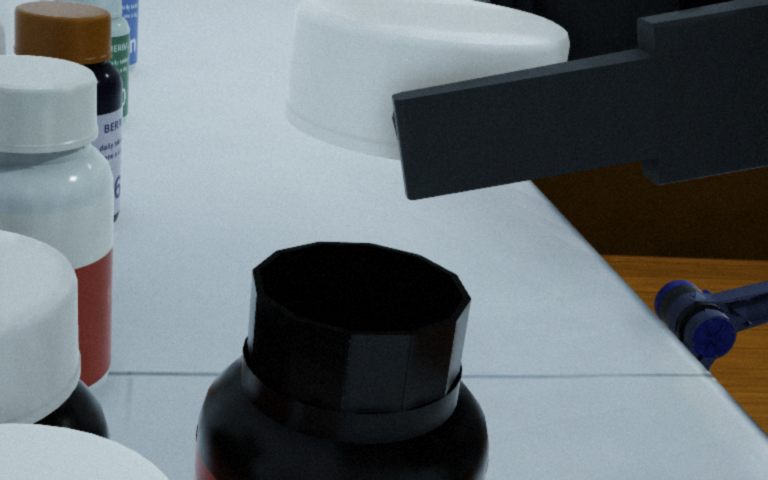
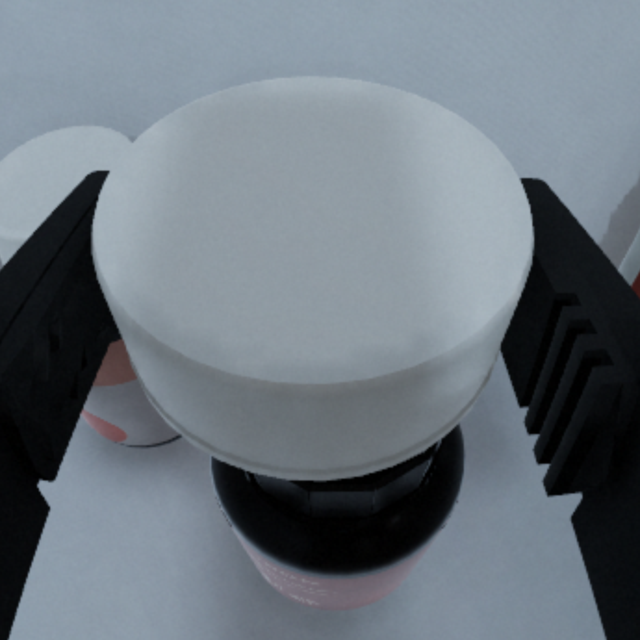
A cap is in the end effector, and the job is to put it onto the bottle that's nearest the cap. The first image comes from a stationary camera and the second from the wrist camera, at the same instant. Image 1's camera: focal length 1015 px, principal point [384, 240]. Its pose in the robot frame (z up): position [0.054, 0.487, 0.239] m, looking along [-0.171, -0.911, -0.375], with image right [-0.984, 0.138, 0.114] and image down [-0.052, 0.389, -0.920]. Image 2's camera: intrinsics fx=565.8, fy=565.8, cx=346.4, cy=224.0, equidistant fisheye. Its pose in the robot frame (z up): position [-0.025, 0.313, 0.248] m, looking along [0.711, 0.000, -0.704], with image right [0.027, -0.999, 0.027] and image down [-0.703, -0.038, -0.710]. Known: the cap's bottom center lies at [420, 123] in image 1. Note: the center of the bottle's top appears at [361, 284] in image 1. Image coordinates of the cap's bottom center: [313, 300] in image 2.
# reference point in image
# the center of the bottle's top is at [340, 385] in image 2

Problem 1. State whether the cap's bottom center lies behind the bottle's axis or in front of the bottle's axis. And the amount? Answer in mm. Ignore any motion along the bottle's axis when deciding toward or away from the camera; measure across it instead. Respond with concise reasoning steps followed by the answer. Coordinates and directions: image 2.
Image 2: bottom at [313, 300], bottle at [340, 385]
Image 1: bottom at [420, 123], bottle at [361, 284]
Let g be the gap along the axis, d the offset away from image 2's camera, and s the offset to the right in image 2
s ≈ -4.1 mm
In image 2 it looks 10.6 mm out along the axis: 0.48 g + 0.87 d + 0.04 s = 10.6
In image 1 it looks 29.3 mm out along the axis: 0.91 g - 0.09 d + 0.41 s = 29.3
Solving: g = 33.4 mm, d = -6.1 mm
Answer: 6.1 mm in front
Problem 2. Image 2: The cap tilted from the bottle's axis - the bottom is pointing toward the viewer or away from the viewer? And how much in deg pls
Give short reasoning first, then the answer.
Bottom at [313, 300]
10 mm back along its center line: [312, 246]
If it were straight, that would be at [311, 246]
The difference has a component of 0.2 px away from the viewer
At about 6.43 px/mm, that's 0.2 / 6.43 = 0.0 mm
Its upper end leans asin(0.0 / 10) = 0° that way
Answer: 0°
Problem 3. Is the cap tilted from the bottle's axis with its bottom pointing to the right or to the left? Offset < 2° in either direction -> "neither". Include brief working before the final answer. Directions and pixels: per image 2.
Bottom at [313, 300]
10 mm back along its center line: [312, 246]
If it were straight, that would be at [311, 246]
The difference has a component of 1.2 px to the right
At about 8.79 px/mm, that's 1.2 / 8.79 = 0.1 mm
Its upper end leans asin(0.1 / 10) = 1° that way, so its bottom points to the left
Answer: neither
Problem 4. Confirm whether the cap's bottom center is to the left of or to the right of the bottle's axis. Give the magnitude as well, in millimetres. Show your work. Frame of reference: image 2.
Bottom at [313, 300], bottle at [340, 385]
Gap along the axis ≈ 33.5 mm
Pushed straight on, it lands at [317, 415]
Its miss has a component of 23.0 px to the left
Scale that way ≈ 5.64 px/mm
Offset = 23.0 / 5.64 = 4.1 mm
Answer: 4.1 mm left
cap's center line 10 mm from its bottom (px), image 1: [427, 67]
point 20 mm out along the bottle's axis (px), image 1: [372, 185]
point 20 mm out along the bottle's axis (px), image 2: [342, 321]
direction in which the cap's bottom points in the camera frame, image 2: [-0.04, 0.71, 0.70]
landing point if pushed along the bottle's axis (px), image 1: [397, 294]
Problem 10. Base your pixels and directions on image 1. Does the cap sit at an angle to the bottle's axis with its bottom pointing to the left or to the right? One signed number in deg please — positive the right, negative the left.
0
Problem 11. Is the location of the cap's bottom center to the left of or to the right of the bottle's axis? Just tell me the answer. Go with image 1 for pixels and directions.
right
